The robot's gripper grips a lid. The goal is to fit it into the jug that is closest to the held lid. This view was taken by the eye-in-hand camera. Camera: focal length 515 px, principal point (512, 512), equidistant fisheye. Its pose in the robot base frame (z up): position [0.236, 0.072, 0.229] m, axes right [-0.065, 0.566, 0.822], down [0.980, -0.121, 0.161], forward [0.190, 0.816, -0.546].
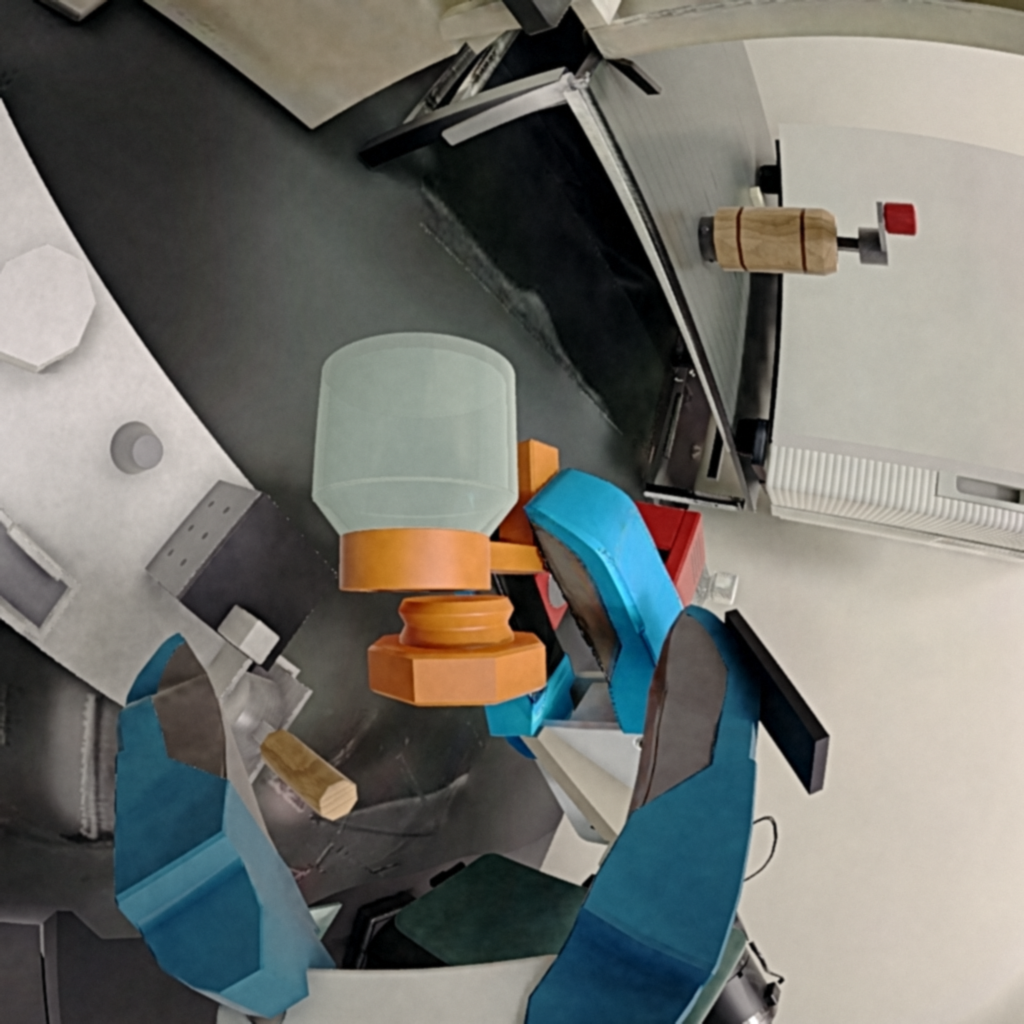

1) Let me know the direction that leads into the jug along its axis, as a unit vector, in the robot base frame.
[-0.93, 0.24, -0.27]

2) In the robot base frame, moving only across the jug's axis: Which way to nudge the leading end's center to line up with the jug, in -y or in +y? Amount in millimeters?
-y, 6 mm

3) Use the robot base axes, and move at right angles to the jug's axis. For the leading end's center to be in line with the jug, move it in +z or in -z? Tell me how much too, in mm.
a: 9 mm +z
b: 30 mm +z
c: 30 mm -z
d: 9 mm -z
d

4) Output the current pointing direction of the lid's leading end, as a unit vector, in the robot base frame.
[-0.95, 0.18, -0.23]

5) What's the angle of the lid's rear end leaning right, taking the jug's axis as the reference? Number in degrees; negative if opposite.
1

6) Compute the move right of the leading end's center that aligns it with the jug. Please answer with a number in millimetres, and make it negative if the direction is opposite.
-11

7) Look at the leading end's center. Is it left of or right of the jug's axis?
right

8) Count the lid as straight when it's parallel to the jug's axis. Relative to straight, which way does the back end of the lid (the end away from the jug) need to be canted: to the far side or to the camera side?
Camera side

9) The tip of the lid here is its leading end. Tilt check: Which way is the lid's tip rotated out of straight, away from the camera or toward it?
The tip is rotated 4° toward the camera.

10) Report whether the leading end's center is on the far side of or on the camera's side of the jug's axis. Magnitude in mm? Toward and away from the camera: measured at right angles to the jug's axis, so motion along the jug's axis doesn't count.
Can't tell exactly from this view: probably between 21 mm to the camera's side and 5 mm to the far side. I'd look again from closer, or from another side.
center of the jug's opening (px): (415, 590)
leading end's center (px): (455, 598)
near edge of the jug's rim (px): (412, 589)
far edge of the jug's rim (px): (417, 591)
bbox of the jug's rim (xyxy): [356, 589, 473, 591]
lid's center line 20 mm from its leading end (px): (458, 673)
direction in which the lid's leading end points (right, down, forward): [-0.03, -0.99, 0.10]
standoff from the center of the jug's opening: 2 mm
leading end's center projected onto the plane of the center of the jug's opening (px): (455, 589)
